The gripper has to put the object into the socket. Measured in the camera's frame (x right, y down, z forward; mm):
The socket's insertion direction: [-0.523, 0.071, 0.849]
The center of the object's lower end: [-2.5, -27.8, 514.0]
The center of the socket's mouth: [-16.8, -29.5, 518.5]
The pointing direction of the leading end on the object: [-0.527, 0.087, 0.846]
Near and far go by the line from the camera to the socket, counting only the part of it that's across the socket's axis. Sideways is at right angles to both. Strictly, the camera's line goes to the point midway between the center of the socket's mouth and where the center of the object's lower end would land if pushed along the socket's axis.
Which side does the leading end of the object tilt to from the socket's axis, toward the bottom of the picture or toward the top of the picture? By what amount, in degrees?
down, 1°

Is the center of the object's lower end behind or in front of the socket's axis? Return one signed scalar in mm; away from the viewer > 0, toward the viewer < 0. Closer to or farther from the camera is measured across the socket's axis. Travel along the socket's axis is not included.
9

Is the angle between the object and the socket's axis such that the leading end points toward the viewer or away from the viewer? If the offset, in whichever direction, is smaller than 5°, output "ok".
ok

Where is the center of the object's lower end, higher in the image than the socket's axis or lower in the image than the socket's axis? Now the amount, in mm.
lower, 5 mm
